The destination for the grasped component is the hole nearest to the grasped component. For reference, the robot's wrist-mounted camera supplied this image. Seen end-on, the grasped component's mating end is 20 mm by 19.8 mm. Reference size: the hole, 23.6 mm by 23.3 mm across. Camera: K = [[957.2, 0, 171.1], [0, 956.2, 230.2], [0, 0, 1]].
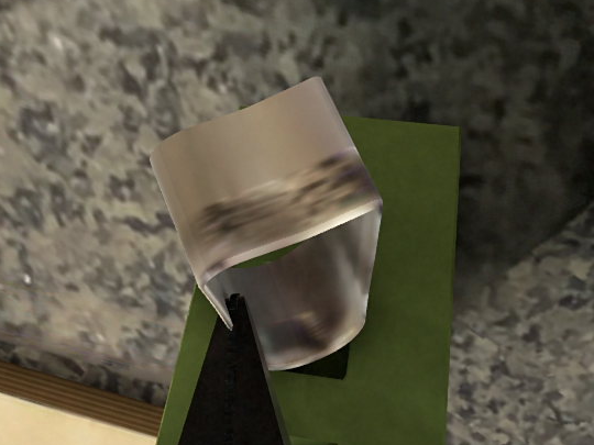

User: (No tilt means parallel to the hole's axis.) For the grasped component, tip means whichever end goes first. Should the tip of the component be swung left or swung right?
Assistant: It should be swung left.
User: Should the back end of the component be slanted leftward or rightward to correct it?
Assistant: It should be slanted rightward.
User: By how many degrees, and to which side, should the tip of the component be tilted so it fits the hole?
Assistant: 5° to the left
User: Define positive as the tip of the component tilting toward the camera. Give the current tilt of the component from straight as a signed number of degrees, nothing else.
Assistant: -16
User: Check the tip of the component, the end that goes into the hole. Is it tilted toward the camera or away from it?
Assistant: Away from it
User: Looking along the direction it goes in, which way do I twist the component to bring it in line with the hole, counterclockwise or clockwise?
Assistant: Twist it 30° clockwise.
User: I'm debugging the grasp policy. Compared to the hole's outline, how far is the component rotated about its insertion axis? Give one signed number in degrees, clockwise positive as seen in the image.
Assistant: -30°
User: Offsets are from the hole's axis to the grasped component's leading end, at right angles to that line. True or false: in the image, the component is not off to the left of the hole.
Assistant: True
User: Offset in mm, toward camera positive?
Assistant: 3.6 mm
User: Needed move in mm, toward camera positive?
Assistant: -3.6 mm
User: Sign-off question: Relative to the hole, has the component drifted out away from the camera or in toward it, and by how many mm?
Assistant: In toward the camera, 3.6 mm
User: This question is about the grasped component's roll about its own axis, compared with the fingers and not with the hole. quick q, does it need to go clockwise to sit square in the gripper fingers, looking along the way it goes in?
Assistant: yes
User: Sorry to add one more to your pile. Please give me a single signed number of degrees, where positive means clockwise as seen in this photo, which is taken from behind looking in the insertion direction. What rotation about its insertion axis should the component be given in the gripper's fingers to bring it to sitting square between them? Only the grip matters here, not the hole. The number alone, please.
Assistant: 17
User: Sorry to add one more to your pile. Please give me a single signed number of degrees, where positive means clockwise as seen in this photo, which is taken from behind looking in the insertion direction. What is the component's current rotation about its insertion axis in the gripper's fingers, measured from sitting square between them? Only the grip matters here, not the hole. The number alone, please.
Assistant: -17
